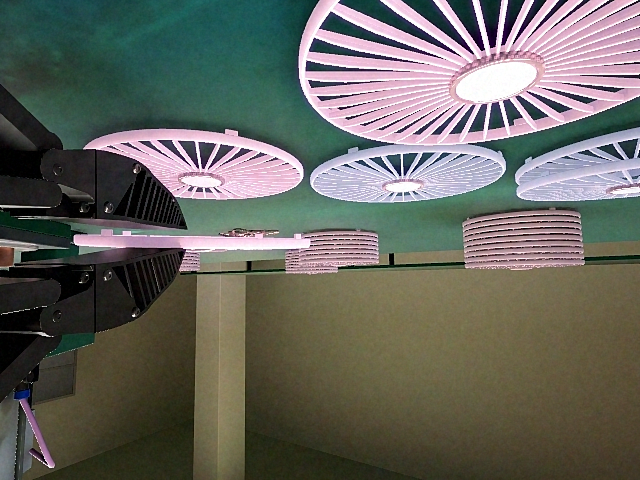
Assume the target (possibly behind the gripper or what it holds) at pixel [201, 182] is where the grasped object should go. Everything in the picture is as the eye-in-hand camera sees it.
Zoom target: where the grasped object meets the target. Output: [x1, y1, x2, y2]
[20, 50, 360, 390]
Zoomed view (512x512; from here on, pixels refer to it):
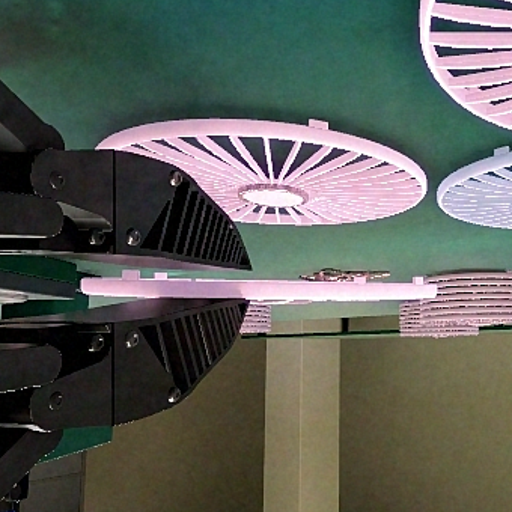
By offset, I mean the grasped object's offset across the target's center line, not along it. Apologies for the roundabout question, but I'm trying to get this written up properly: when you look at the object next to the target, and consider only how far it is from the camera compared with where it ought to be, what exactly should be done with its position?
Move it farther from the camera
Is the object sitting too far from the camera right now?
No
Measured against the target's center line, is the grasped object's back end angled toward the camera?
No
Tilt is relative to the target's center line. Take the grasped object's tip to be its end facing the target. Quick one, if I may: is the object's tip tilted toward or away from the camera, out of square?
Toward
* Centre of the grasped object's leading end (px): [275, 274]
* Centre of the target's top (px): [273, 199]
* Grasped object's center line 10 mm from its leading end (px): [275, 297]
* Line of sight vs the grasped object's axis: 90°
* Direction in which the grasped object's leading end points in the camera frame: [0.02, -1.00, -0.01]
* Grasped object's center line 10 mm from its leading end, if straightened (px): [275, 297]
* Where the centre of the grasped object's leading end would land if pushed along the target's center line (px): [276, 193]
